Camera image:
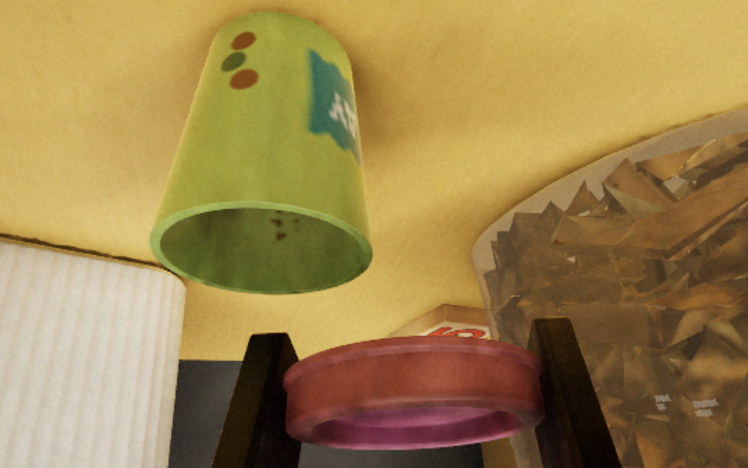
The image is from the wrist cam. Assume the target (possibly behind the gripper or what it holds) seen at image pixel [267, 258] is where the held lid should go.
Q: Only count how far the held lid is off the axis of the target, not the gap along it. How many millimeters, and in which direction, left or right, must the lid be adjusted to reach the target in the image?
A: 30 mm, left
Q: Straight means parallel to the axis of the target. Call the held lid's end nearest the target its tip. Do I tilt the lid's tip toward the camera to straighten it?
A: Yes.
